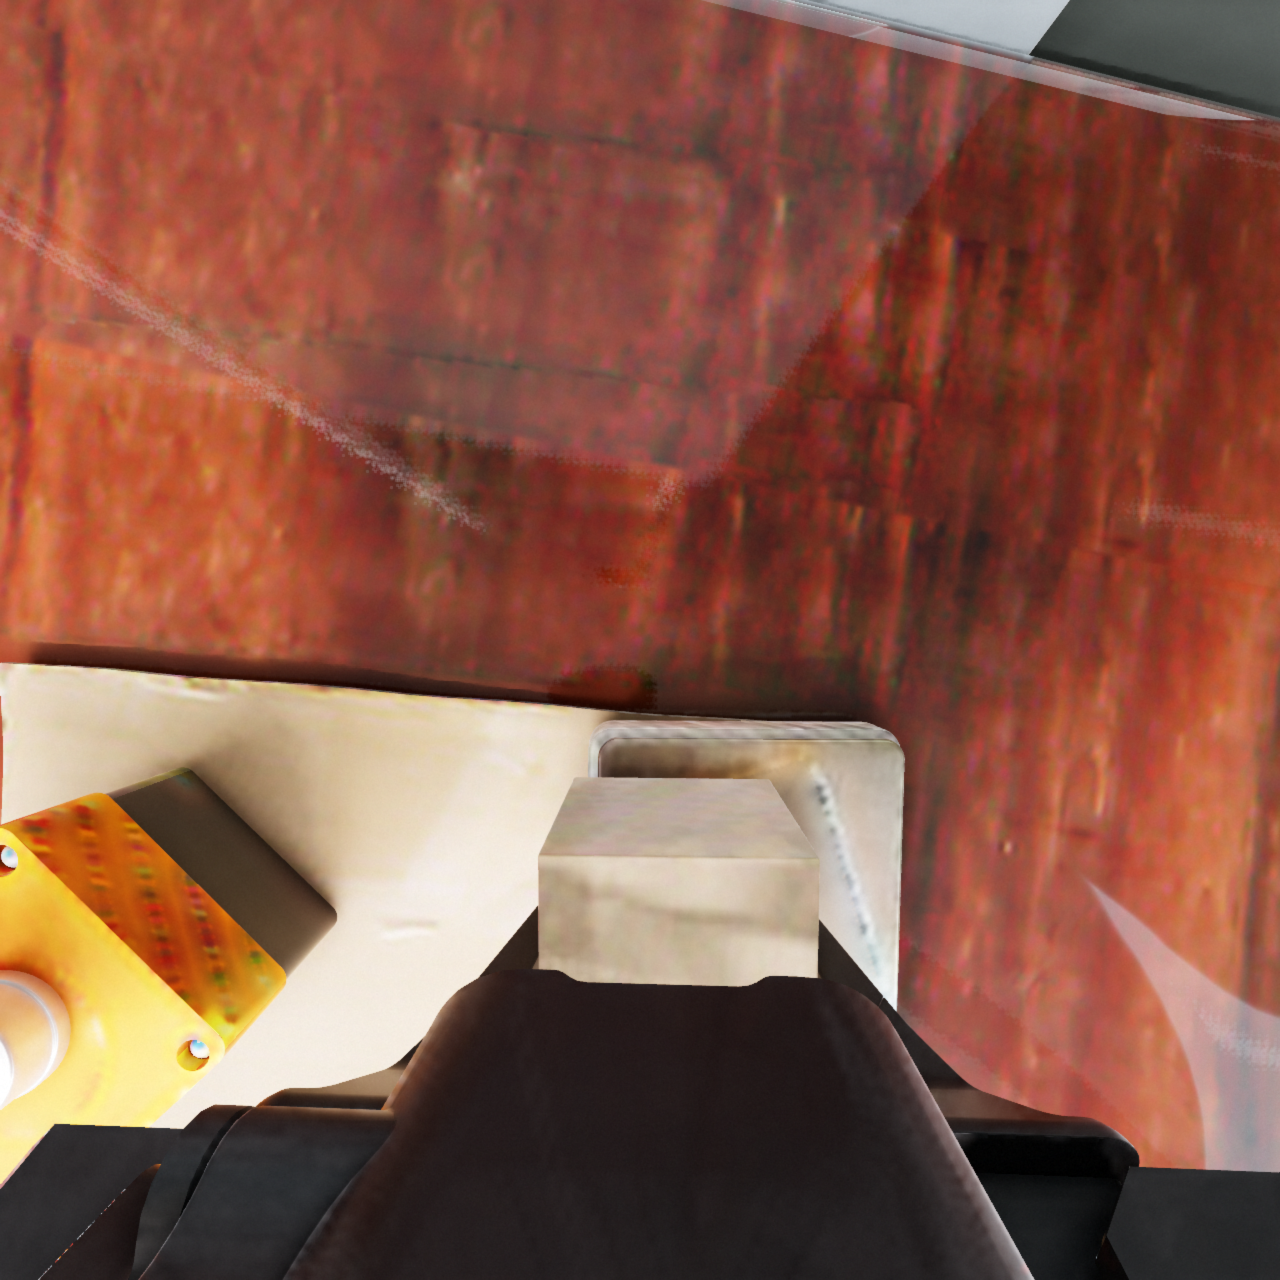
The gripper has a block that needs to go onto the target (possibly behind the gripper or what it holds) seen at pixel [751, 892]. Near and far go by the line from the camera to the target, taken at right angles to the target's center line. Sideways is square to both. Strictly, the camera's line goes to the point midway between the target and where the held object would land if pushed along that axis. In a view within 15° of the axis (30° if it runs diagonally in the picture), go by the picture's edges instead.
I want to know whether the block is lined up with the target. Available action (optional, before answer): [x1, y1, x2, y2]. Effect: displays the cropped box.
[250, 430, 1020, 1200]
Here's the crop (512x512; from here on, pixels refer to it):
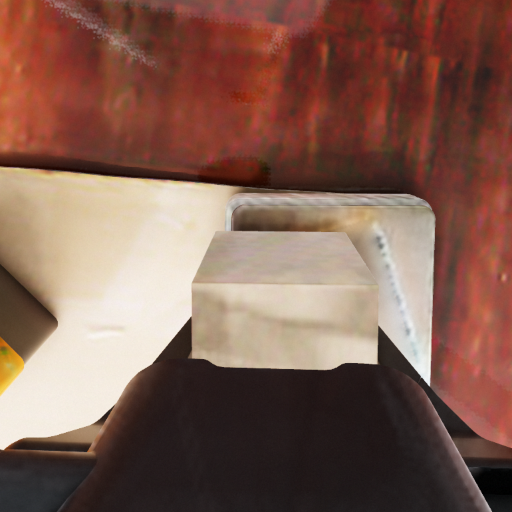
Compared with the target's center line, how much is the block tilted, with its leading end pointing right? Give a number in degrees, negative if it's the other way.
4
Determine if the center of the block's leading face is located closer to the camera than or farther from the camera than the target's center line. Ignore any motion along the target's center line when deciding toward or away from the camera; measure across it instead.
Closer
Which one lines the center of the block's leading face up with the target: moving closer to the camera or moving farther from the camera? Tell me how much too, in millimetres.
20.1 mm farther
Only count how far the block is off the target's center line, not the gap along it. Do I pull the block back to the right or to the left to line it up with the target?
right
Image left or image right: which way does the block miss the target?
Image left
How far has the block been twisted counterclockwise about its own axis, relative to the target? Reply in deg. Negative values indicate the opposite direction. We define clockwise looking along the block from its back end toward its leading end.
1
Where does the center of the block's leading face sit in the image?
(279,294)
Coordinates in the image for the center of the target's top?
(333,307)
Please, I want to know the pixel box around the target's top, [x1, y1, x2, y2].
[228, 204, 437, 409]
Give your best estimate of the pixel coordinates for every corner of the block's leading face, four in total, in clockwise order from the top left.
(215,230), (345,231), (343,358), (215,356)
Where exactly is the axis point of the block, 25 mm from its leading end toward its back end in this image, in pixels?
(281,321)
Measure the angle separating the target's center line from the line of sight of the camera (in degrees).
27
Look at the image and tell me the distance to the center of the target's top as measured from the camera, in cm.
22.5 cm
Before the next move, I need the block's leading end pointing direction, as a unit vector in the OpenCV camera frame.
[0.03, -0.06, 1.00]
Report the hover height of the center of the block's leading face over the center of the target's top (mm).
10.5
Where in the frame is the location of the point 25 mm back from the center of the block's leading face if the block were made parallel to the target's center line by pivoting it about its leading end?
(285,320)
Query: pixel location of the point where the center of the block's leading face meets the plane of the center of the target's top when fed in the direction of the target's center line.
(277,286)
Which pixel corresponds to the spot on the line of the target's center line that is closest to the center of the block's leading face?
(338,317)
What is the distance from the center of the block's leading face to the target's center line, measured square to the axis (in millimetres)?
29.4
